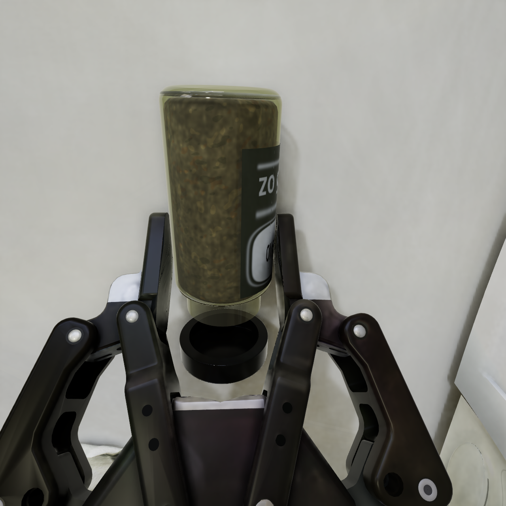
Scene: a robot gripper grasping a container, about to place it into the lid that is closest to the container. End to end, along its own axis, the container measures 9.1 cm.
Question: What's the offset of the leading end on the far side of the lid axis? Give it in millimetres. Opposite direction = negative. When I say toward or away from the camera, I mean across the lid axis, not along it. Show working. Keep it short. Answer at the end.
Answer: Leading end at (224, 303), lid at (224, 333)
Gap along the axis ≈ 19.0 mm
Pushed straight in, it lands at (224, 335)
Its miss has a component of 2.0 px towards the camera
Scale that way ≈ 1.28 px/mm
Offset = 2.0 / 1.28 = 1.6 mm
Answer: -1.6
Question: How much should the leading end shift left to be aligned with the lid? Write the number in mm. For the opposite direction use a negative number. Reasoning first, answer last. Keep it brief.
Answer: Leading end at (224, 303), lid at (224, 333)
Gap along the axis ≈ 19.0 mm
Pushed straight in, it lands at (224, 335)
Its miss has a component of 0.6 px right
Scale that way ≈ 1.99 px/mm
Offset = 0.6 / 1.99 = 0.3 mm
Answer: 0.3
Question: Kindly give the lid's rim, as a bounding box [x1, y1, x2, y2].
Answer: [189, 313, 258, 357]
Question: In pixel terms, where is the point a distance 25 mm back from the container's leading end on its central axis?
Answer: (223, 256)
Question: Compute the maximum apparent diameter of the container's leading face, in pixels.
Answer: 73
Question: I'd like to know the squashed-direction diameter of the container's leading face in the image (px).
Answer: 42
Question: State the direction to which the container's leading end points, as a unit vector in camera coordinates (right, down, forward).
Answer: [-0.03, 0.90, 0.43]
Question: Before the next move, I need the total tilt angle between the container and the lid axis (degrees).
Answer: 1
